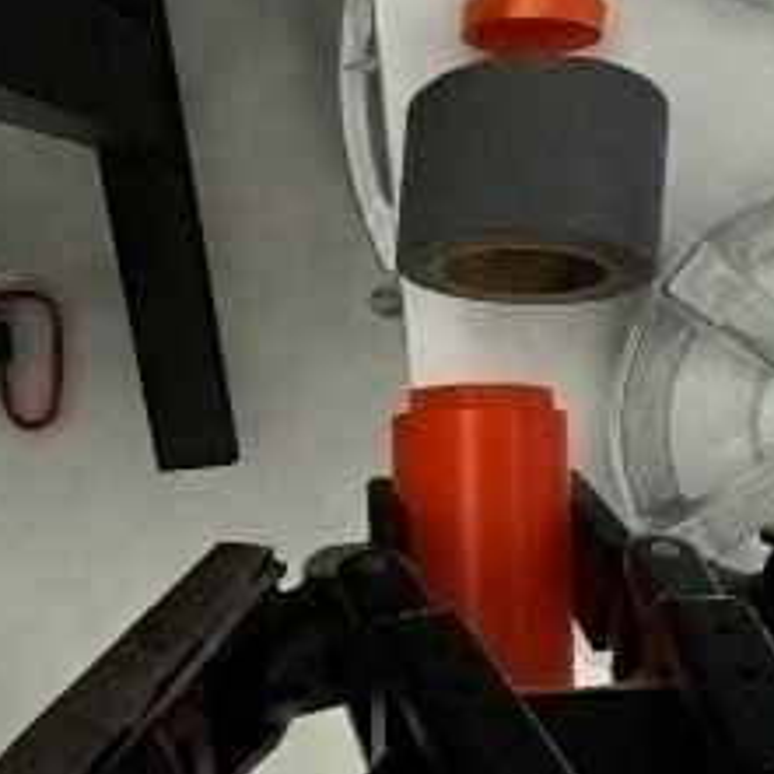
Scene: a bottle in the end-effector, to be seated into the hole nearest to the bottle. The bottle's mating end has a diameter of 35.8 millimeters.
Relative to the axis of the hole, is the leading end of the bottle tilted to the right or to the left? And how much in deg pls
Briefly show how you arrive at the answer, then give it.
Leading end at x=478, y=391
30 mm back along its center line: x=479, y=539
If it were straight, that would be at x=467, y=539
The difference has a component of 11.6 px to the right
At about 4.99 px/mm, that's 11.6 / 4.99 = 2.3 mm
Its rear end leans asin(2.3 / 30) = 4° that way, so its leading end points to the left
So: Left, 4°
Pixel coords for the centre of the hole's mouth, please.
x=522, y=274
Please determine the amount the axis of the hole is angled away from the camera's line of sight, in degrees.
74°
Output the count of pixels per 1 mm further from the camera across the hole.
1.3
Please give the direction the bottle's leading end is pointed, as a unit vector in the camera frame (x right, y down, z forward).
[0.00, -1.00, 0.02]
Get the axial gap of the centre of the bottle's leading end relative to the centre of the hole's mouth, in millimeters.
29.5 mm
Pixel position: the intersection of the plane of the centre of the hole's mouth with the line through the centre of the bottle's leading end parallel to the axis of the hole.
x=488, y=248
